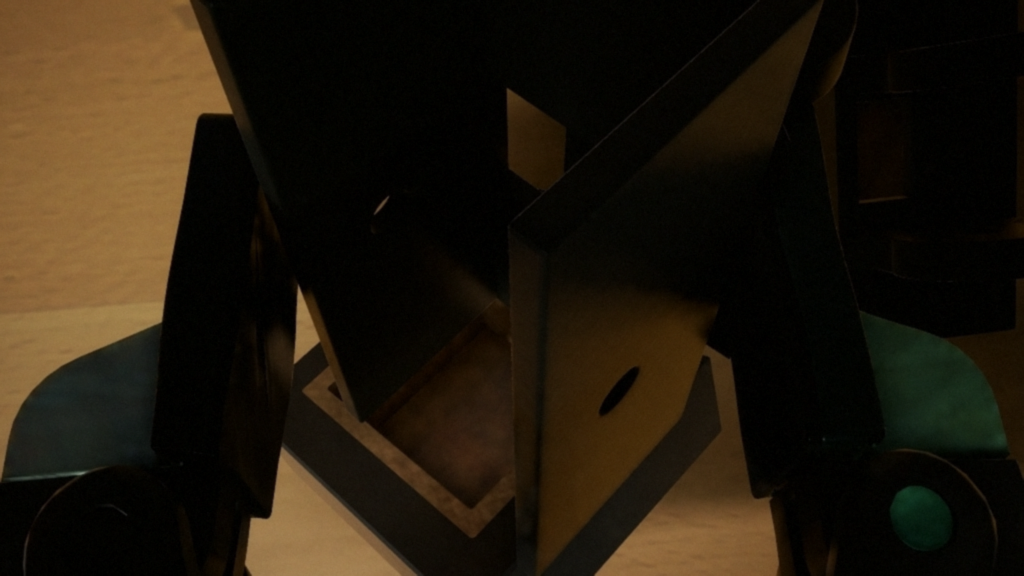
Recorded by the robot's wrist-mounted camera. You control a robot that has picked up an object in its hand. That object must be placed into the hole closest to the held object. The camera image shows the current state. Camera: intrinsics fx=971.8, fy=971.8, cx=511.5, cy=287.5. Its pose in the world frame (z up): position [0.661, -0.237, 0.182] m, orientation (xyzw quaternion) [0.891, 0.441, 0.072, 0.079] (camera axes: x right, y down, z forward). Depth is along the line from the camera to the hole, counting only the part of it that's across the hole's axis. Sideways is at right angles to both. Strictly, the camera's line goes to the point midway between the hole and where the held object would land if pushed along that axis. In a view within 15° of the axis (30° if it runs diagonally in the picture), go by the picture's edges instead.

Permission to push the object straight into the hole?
No. Tilt the object's tail end 8 deg left and 14 deg away from the camera, pivoting on its leading end. Shift the object 4.0 mm left and 18.2 mm away from the camera. Then guide it straight in.
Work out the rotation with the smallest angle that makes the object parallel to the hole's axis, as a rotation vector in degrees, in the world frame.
[2, -14, 8]
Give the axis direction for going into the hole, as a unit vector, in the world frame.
[0.78, -0.24, -0.57]
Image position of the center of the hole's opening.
(465,376)
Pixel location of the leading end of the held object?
(513,414)
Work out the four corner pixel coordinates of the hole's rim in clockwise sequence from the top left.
(326,388), (460,266), (614,362), (471,510)
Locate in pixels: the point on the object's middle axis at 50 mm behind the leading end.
(505,201)
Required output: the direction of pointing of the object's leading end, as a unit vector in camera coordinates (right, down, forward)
[0.02, 0.52, 0.85]
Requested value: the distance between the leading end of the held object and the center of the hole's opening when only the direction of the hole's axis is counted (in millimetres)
10.1 mm
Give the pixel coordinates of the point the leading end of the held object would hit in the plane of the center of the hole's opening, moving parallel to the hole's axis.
(530,451)
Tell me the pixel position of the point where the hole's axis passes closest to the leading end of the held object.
(447,338)
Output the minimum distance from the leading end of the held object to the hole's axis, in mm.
18.6 mm
